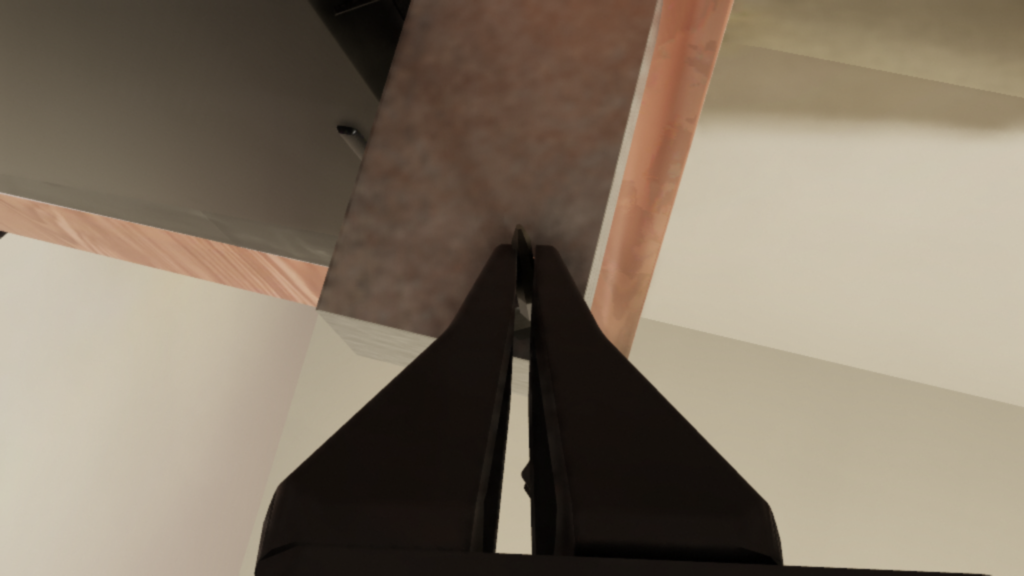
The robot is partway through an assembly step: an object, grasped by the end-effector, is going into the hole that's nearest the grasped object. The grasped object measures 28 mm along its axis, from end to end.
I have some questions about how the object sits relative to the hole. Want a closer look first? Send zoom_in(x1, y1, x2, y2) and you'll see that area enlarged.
zoom_in(470, 210, 620, 360)
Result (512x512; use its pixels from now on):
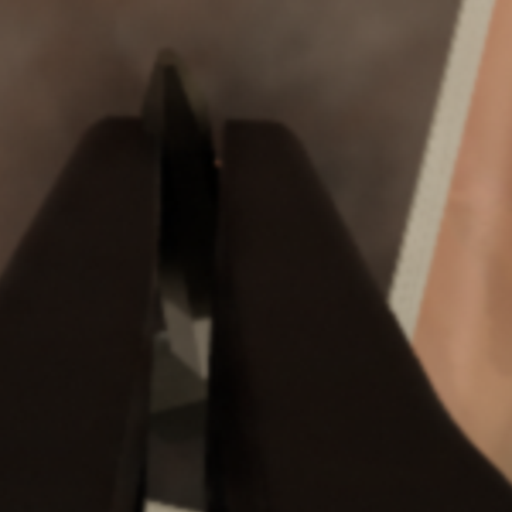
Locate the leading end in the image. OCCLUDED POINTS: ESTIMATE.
(214, 339)
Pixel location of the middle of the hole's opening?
(182, 384)
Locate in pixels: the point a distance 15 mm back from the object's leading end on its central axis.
(190, 197)
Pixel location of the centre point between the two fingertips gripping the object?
(186, 219)
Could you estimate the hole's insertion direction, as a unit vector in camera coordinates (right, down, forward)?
[0.05, 0.26, 0.96]
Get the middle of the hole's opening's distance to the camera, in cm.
18.9 cm
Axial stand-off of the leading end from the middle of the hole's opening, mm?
Unclear when looking along the axis: probably 0 to 15 mm. A side view would settle it.
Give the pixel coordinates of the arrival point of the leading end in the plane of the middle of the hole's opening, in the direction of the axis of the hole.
(215, 346)
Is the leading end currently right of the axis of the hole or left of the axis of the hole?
right
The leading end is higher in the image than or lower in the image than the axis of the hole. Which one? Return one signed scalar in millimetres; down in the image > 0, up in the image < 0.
-1.9
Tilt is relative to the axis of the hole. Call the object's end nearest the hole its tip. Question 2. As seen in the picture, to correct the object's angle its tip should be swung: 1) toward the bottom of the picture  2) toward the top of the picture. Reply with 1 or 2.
2
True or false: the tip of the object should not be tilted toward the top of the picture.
False
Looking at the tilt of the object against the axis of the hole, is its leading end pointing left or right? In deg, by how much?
3° right
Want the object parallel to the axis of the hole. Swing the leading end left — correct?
yes
